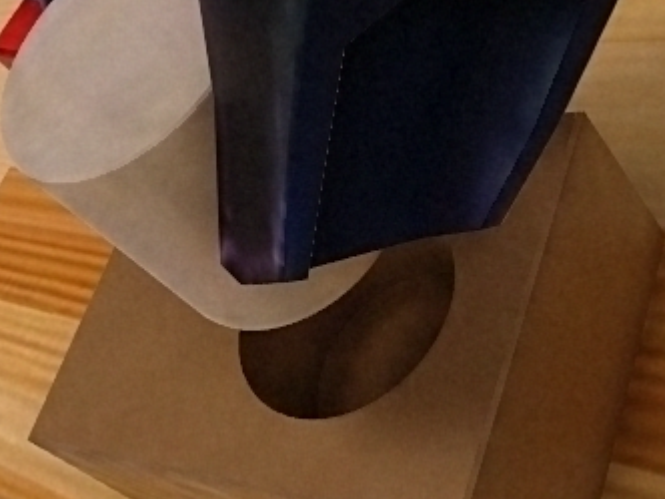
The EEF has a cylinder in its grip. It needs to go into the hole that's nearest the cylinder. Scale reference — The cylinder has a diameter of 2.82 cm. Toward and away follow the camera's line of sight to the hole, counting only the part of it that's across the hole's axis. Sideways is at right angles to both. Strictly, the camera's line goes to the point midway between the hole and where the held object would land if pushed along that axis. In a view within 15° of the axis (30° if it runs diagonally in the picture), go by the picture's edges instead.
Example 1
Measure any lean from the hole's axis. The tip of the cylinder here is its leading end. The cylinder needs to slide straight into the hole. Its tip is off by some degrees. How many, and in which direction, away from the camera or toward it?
5 degrees, away from the camera.
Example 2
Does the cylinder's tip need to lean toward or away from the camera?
It needs to lean toward the camera.
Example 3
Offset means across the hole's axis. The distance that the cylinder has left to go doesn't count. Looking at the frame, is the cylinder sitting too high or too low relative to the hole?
Too high
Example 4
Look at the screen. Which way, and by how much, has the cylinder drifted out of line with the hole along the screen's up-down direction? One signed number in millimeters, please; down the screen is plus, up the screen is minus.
-3.3 mm
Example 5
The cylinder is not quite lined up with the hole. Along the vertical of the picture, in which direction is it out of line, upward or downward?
Upward
